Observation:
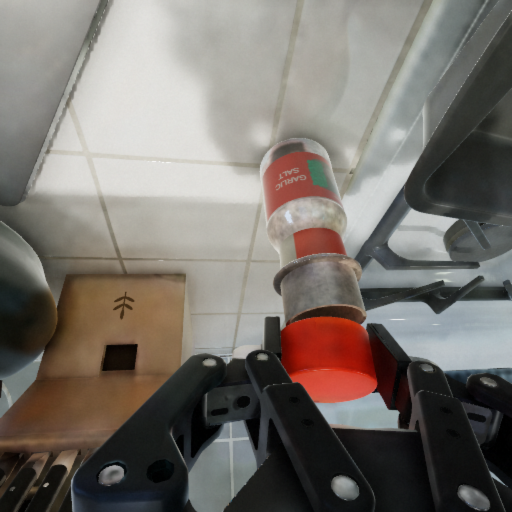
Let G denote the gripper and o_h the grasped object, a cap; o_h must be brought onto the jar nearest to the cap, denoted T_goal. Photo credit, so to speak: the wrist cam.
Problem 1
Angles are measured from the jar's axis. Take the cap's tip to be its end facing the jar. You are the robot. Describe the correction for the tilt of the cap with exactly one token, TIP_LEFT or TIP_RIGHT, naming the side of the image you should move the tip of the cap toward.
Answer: TIP_LEFT

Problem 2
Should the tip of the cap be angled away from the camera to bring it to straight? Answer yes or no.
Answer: no

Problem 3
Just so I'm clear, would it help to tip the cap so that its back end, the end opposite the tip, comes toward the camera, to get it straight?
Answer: No

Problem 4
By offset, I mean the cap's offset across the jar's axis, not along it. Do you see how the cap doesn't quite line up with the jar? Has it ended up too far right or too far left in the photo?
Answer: It's ended up too far left.

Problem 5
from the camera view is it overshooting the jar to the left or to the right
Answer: to the left

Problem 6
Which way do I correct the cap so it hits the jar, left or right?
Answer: right

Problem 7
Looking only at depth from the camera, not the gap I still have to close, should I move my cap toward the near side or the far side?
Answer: Toward the near side.
